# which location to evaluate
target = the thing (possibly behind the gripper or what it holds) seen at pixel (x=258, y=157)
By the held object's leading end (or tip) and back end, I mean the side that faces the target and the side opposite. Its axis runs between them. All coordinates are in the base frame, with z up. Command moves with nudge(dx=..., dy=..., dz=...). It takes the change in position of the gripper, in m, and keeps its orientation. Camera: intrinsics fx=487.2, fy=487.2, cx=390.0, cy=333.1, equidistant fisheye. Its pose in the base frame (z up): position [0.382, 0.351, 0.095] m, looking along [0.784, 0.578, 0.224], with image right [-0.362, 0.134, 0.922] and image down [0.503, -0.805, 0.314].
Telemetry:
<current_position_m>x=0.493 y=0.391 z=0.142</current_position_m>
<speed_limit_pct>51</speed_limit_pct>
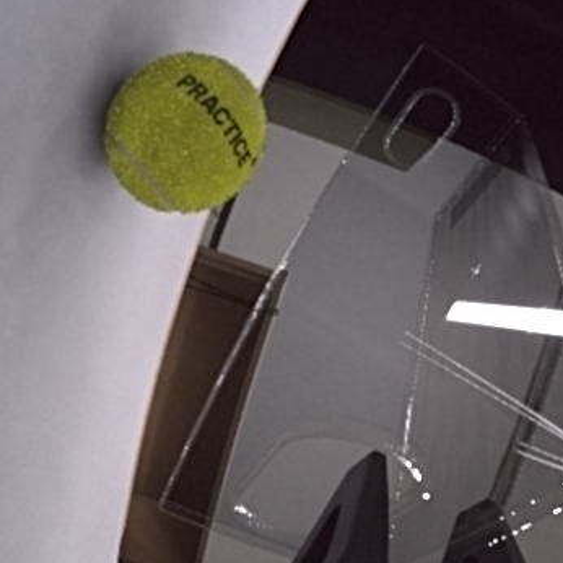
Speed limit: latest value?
51%
